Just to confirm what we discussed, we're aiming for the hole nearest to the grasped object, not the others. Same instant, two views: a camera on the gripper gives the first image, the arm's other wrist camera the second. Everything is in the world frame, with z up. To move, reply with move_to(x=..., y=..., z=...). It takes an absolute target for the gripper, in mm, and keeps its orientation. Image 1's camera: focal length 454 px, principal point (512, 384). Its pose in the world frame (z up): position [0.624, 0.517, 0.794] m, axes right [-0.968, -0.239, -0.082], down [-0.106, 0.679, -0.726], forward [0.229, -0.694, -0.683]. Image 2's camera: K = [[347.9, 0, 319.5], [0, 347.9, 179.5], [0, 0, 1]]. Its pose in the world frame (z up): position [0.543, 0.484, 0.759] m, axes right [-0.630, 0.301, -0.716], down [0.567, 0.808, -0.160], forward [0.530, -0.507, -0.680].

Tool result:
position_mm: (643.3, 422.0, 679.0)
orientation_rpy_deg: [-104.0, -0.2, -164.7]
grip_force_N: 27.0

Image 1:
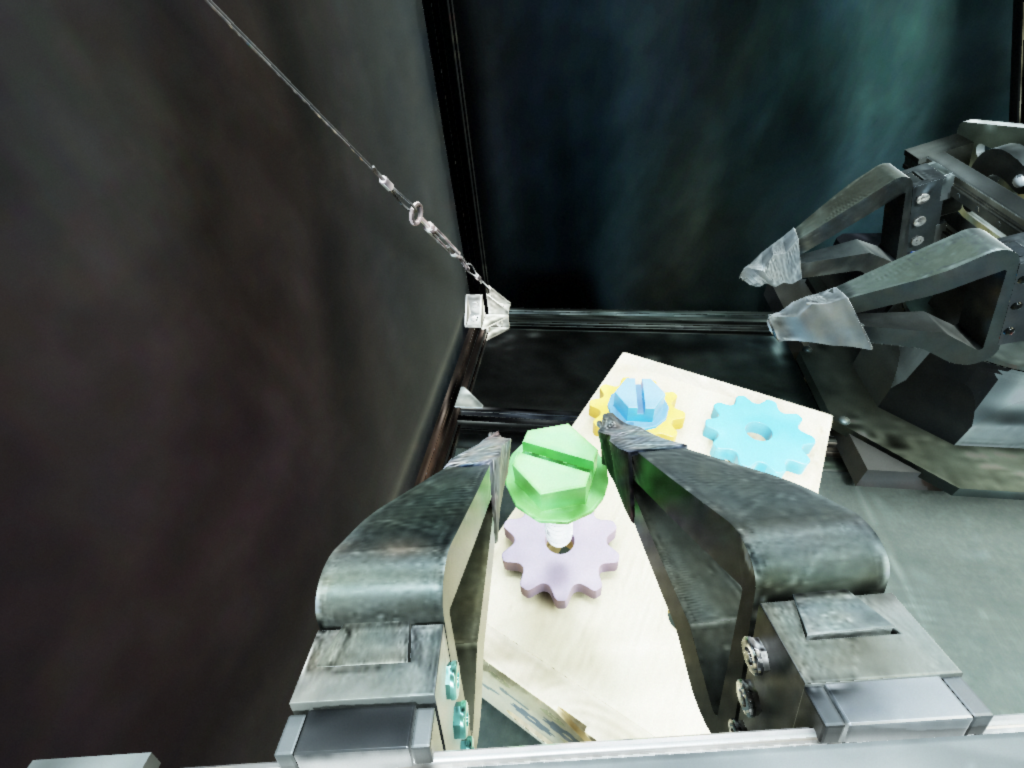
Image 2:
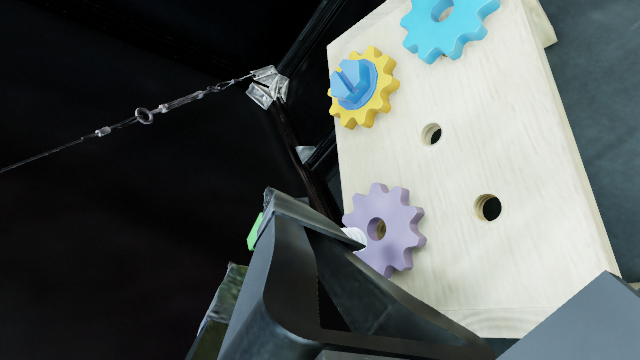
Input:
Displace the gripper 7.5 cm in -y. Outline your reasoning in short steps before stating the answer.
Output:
Now at (643.3, 422.0, 679.0)
Move by (0.0, -75.0, 0.0)
x: 643.3 + 0.0 = 643.3
y: 422.0 - 75.0 = 347.0
z: 679.0 + 0.0 = 679.0
Answer: move_to(x=643.3, y=347.0, z=679.0)
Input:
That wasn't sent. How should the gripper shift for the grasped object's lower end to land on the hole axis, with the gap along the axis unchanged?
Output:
move_to(x=644.8, y=413.2, z=679.0)
